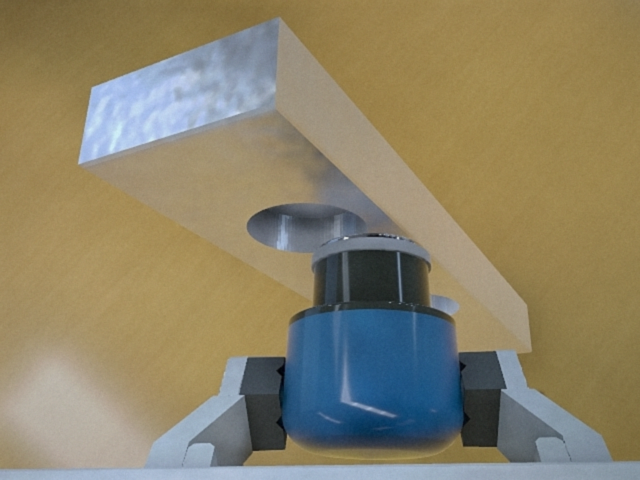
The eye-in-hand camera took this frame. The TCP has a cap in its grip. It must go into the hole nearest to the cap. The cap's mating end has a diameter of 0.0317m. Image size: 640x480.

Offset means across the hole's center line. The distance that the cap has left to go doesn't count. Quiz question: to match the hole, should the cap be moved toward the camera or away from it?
Toward it
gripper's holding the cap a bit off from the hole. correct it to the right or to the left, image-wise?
to the left
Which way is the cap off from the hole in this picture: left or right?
right
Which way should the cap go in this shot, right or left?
It should go left.
